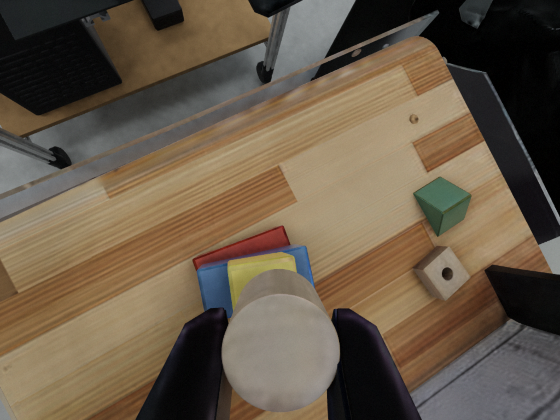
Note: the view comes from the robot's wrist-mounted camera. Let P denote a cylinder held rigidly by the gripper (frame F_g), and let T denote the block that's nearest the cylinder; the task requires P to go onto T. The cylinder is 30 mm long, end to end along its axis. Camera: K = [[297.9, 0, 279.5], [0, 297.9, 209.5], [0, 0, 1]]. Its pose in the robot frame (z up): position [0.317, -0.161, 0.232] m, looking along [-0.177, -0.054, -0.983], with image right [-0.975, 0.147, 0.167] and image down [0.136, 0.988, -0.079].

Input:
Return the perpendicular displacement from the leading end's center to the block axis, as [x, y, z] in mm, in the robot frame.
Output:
[0.6, 0.3, 0.0]
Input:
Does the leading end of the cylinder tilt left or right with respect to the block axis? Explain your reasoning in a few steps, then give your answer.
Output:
Leading end at (278, 310)
20 mm back along its center line: (280, 335)
If it were straight, that would be at (290, 329)
The difference has a component of 10.6 px left
At about 3.66 px/mm, that's 10.6 / 3.66 = 2.9 mm
Its tail end leans asin(2.9 / 20) = 8° that way, so its leading end points right
Answer: Right
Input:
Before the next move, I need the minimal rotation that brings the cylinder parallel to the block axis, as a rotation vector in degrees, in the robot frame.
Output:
[4, -9, 0]
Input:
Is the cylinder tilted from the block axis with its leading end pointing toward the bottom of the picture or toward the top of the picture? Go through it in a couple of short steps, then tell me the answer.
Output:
Leading end at (278, 310)
20 mm back along its center line: (280, 335)
If it were straight, that would be at (290, 329)
The difference has a component of 6.6 px toward the bottom of the picture
At about 3.83 px/mm, that's 6.6 / 3.83 = 1.7 mm
Its tail end leans asin(1.7 / 20) = 5° that way, so its leading end points toward the top of the picture
Answer: Up
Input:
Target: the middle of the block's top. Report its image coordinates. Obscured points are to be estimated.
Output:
(266, 294)
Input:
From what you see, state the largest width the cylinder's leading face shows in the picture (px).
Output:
84 px
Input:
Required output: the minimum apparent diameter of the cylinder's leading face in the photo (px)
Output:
83 px
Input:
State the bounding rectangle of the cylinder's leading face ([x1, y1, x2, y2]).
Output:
[236, 268, 320, 351]
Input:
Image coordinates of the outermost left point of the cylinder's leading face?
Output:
(236, 310)
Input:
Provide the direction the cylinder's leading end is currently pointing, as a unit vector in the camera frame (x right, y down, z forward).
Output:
[-0.02, -0.01, 1.00]
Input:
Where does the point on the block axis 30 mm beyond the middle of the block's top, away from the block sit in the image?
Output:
(277, 311)
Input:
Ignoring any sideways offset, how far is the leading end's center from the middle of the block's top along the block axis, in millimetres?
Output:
Unclear when looking along the axis: about 21 to 35 mm. A side view would help.
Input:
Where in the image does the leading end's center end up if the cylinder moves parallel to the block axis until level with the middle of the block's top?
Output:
(267, 293)
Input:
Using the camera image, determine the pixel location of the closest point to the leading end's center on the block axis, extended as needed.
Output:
(277, 311)
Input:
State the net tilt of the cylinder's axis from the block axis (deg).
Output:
10 degrees
